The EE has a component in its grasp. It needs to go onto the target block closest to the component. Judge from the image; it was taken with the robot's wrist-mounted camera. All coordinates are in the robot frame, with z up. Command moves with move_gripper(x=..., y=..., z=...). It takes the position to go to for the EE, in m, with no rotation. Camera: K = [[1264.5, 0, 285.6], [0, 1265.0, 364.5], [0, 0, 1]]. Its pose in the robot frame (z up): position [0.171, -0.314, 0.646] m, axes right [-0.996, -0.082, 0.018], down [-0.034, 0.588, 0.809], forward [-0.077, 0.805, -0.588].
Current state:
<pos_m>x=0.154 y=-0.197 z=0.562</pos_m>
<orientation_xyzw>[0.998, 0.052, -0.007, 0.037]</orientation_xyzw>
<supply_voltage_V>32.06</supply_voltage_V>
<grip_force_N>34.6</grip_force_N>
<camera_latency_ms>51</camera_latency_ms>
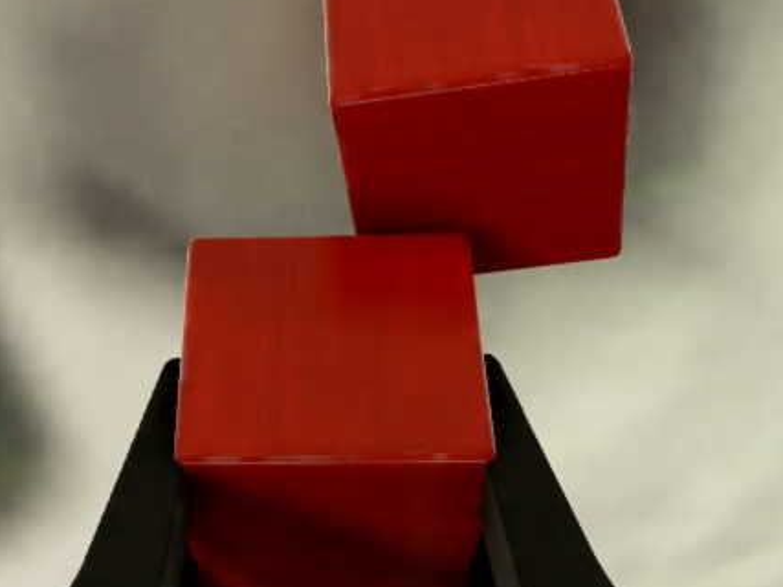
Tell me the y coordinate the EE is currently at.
-0.197
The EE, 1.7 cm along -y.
move_gripper(x=0.154, y=-0.214, z=0.562)
